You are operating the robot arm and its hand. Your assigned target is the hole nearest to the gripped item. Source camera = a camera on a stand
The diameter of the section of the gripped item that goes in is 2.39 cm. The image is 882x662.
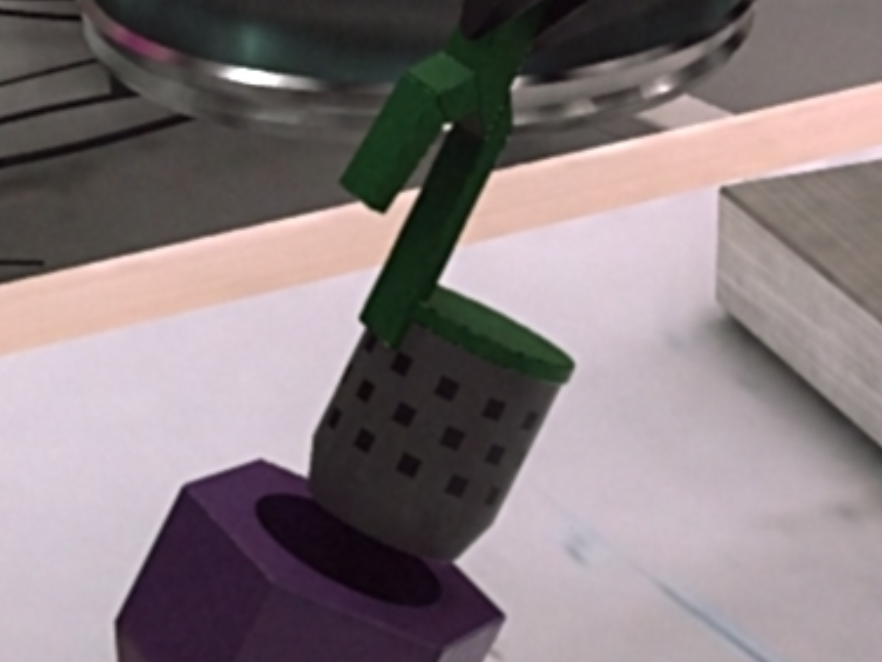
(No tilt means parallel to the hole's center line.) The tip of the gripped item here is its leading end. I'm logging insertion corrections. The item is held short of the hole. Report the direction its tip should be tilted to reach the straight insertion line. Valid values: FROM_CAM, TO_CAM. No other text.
FROM_CAM
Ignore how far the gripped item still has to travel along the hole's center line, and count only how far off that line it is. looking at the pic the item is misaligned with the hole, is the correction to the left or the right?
to the left
